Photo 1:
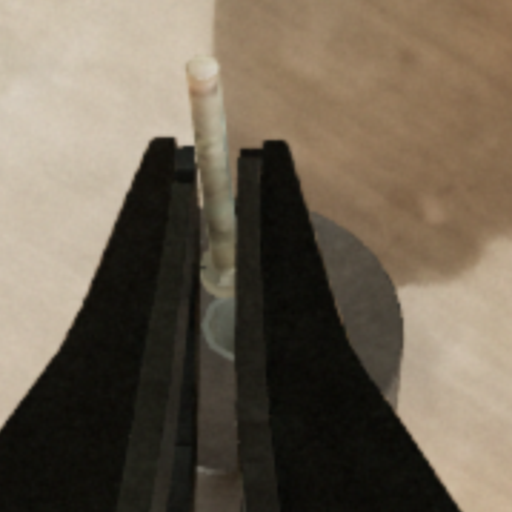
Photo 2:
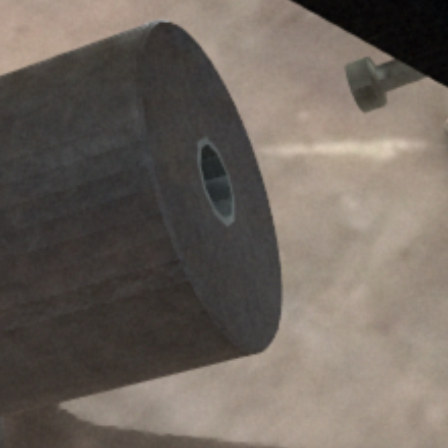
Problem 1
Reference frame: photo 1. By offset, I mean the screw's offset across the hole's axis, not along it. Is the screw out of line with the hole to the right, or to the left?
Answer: left
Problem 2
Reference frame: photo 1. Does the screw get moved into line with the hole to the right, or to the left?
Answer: right
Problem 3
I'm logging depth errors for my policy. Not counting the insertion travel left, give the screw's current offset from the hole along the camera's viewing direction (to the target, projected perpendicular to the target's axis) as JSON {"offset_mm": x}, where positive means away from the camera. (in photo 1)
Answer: {"offset_mm": -6}
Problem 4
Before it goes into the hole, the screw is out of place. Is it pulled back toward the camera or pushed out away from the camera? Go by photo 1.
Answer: Pulled back
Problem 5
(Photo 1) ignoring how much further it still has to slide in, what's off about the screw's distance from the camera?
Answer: it's too close
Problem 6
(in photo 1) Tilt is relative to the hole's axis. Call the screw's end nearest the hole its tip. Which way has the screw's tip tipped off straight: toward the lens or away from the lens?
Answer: Away from the lens, by 2°.
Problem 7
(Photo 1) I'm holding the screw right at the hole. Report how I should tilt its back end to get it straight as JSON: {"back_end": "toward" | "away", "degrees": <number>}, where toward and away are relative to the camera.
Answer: {"back_end": "away", "degrees": 2}
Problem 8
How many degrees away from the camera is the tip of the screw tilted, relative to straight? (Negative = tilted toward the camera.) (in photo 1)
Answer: 2°
